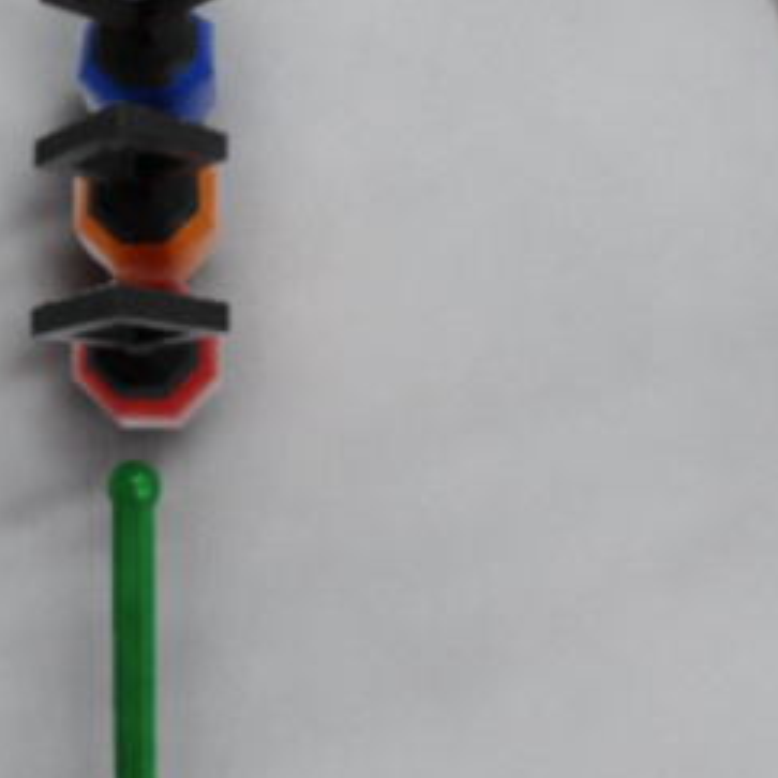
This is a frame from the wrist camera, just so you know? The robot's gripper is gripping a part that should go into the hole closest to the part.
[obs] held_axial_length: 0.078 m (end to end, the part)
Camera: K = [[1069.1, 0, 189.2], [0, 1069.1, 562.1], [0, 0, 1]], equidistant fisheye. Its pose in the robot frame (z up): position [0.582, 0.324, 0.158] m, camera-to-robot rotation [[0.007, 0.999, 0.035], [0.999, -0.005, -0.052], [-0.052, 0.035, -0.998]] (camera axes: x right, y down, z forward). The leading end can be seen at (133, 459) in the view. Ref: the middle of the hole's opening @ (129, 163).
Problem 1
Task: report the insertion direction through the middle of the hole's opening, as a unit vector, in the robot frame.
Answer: [-1.00, 0.00, 0.00]

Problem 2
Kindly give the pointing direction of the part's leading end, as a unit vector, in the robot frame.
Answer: [-1.00, 0.00, -0.05]

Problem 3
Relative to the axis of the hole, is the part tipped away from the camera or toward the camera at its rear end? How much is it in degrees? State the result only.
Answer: Toward, 3 degrees

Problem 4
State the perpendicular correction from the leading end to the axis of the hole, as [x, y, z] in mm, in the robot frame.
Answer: [0.0, 0.0, 3.1]

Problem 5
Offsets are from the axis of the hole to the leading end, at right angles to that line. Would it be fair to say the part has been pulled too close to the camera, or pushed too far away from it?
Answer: pushed

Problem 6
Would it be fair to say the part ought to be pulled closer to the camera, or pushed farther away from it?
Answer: pulled

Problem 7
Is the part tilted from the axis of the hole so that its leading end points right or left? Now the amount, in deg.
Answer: 0 degrees

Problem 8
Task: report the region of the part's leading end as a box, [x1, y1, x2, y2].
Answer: [108, 456, 158, 462]

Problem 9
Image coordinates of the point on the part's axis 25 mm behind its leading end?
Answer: (135, 718)

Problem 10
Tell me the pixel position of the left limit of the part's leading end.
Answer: (108, 459)

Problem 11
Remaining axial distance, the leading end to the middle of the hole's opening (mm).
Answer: 28.9 mm

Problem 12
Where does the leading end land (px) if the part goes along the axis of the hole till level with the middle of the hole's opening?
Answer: (133, 173)

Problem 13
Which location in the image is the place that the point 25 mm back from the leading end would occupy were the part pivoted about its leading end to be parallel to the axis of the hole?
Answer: (136, 715)
